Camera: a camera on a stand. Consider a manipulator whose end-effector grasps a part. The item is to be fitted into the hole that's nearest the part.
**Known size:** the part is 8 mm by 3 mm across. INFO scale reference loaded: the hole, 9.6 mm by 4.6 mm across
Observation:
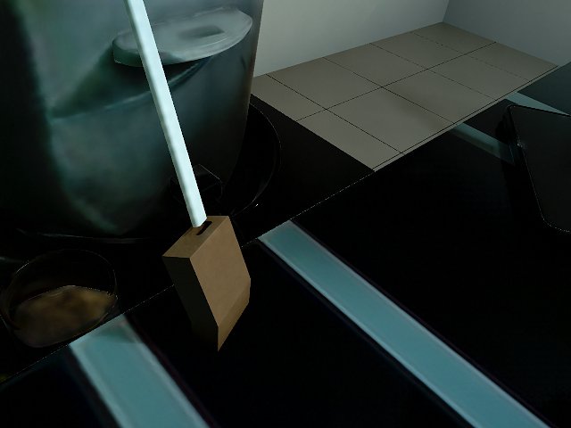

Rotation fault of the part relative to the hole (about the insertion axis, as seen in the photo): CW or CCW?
CCW
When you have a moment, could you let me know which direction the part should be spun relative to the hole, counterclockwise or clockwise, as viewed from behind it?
Clockwise
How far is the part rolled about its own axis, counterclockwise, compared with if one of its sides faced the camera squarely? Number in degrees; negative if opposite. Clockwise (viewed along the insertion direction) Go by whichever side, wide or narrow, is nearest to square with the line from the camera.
-29
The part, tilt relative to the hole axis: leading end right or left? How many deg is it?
left, 4 degrees
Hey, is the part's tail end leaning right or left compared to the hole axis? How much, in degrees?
right, 4 degrees
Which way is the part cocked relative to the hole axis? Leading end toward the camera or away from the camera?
toward
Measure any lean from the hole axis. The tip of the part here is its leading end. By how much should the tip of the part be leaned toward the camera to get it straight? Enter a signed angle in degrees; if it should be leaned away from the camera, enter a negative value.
-6°
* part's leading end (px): x=199, y=222
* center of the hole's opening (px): x=201, y=228
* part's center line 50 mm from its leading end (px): x=157, y=82
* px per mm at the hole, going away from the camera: 1.2
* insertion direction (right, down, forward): [0.23, 0.85, 0.48]
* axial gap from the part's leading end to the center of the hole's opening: 3 mm
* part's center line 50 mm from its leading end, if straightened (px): x=147, y=86
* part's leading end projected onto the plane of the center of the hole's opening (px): x=202, y=228
